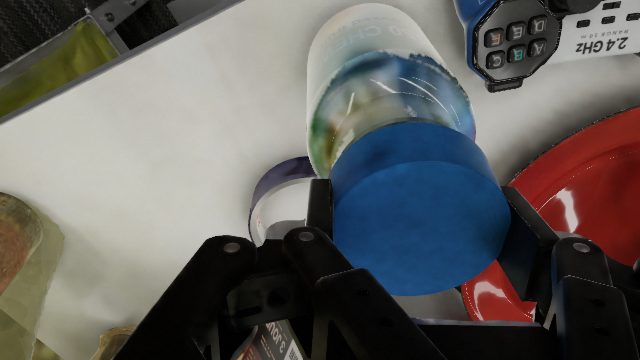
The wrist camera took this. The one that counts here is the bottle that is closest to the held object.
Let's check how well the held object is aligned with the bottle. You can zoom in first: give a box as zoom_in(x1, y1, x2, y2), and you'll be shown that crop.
zoom_in(300, 40, 540, 280)
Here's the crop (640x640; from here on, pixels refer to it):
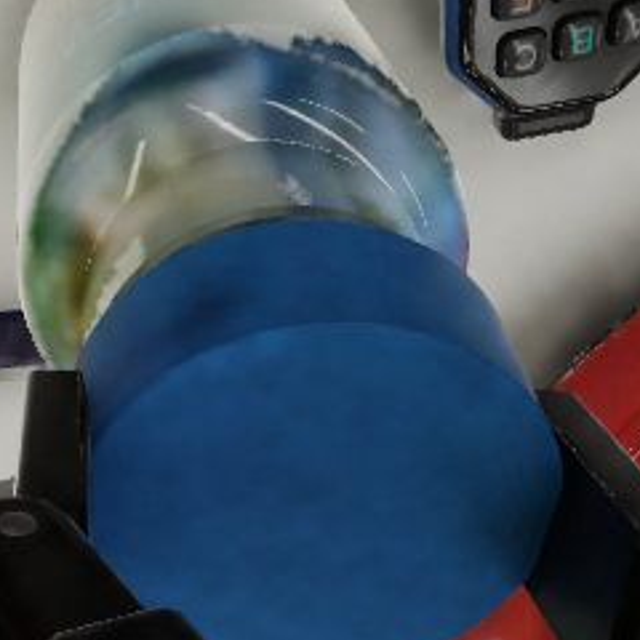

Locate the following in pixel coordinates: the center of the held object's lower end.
[286, 411]

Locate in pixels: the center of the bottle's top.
[273, 375]

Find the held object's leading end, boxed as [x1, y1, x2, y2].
[67, 219, 511, 566]

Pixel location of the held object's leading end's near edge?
[230, 230]

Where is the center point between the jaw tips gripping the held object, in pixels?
[284, 425]

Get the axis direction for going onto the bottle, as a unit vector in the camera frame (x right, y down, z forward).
[-0.02, -0.55, 0.84]

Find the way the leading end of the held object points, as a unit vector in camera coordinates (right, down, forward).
[0.01, -0.60, 0.80]

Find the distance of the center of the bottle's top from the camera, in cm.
17.5 cm

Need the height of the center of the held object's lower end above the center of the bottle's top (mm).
7.0

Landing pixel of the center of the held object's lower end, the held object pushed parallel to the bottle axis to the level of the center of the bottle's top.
[277, 382]

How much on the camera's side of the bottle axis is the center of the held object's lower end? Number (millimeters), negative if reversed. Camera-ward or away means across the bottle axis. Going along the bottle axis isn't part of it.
-1.4

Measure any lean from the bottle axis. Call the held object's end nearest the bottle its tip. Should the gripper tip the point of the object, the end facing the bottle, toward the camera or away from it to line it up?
Away from it

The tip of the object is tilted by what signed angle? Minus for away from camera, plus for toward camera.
+3°

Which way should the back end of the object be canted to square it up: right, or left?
It should be canted right.

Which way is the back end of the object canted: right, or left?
It's canted left.
